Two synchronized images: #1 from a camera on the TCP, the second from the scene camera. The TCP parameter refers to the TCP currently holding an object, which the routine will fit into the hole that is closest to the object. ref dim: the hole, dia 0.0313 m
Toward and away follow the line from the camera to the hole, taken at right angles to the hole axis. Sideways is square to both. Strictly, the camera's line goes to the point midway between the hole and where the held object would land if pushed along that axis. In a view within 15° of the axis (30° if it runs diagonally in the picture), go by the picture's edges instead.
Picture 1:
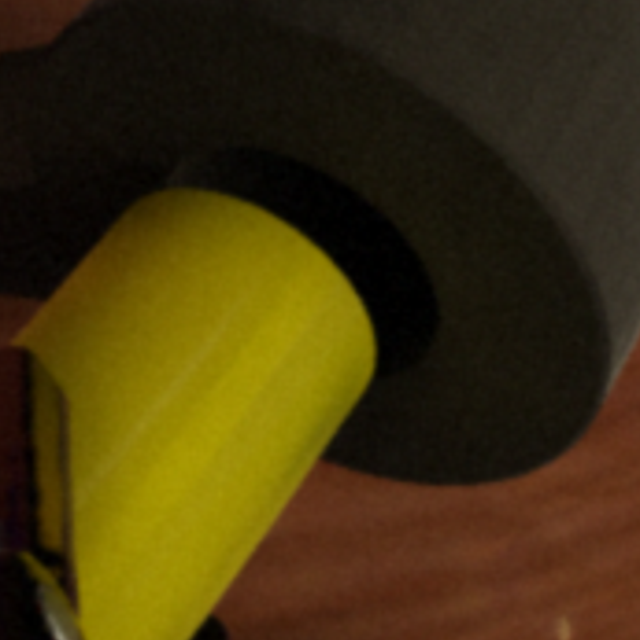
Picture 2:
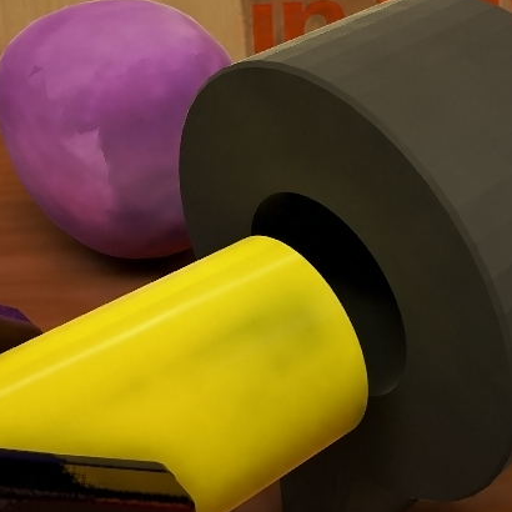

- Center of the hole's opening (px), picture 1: (297, 266)
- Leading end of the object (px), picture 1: (243, 302)
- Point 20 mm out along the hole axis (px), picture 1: (192, 410)
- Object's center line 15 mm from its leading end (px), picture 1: (164, 405)
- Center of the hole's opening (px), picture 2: (323, 297)
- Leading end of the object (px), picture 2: (296, 335)
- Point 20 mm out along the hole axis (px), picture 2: (205, 370)
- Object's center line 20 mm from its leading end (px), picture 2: (170, 405)
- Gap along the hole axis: 5.2 mm
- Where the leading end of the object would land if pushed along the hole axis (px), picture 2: (323, 317)
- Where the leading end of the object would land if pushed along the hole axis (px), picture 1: (268, 267)

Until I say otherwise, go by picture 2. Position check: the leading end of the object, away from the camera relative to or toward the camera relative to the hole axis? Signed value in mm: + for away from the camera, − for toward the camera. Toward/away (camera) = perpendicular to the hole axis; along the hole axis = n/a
+3.0

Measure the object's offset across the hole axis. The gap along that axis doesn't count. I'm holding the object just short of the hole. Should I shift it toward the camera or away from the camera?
I should shift it toward the camera.

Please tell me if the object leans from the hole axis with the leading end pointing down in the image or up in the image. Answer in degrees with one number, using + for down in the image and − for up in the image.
+3

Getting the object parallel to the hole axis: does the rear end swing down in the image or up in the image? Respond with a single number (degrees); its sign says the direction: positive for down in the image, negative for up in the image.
+3

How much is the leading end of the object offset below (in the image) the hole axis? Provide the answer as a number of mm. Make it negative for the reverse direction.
+2.4

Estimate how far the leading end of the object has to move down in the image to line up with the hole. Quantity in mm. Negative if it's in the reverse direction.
-2.4

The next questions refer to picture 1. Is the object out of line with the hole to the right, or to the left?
left

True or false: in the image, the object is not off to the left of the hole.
False
